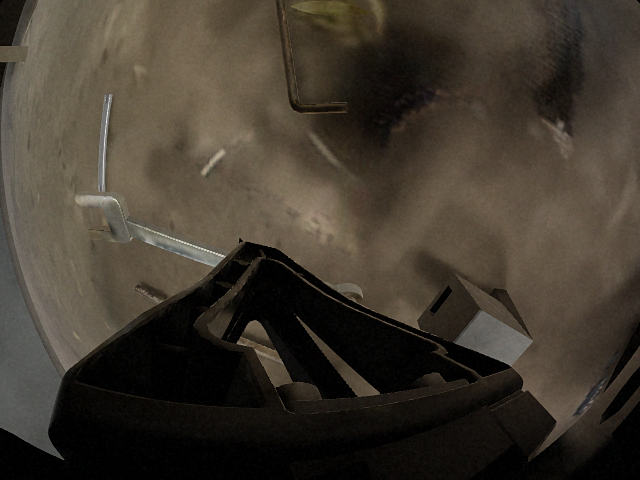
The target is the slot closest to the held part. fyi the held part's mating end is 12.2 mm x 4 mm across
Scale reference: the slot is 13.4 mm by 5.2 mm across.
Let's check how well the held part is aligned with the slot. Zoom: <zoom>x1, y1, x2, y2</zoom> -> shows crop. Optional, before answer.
<zoom>340, 240, 480, 380</zoom>
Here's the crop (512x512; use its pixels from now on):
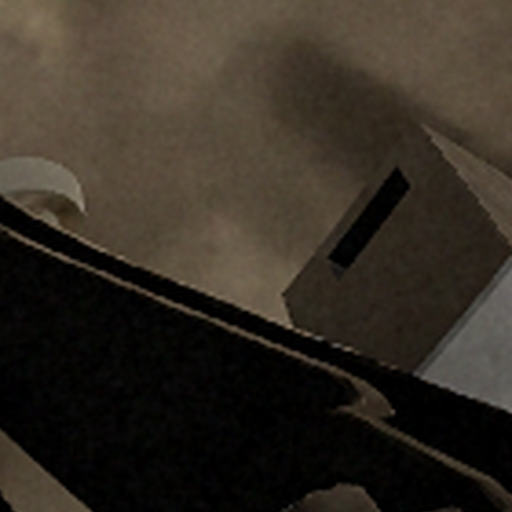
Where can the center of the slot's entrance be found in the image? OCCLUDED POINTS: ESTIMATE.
x=367, y=223
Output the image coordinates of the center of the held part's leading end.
x=74, y=228
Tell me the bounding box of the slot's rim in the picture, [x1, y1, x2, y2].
[326, 165, 410, 282]
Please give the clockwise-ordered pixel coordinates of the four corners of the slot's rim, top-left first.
x=396, y=165, x=410, y=186, x=337, y=282, x=326, y=257
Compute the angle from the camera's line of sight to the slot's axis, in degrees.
60 degrees
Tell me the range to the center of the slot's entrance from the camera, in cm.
11.4 cm
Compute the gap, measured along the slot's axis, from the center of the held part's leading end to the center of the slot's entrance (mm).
29.8 mm
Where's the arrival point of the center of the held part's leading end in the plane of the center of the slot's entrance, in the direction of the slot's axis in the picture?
x=303, y=342
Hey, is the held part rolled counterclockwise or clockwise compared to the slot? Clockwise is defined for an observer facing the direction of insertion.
Clockwise
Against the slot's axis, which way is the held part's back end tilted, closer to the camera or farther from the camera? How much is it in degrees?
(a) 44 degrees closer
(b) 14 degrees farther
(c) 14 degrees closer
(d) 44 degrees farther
c
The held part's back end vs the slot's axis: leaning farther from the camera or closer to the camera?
Closer
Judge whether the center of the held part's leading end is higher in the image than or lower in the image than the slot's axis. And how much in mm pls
Lower, 14.7 mm
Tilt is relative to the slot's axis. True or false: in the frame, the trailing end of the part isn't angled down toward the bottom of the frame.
False
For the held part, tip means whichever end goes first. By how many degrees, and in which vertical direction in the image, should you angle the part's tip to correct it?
10° down
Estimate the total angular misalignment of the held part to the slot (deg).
17 degrees
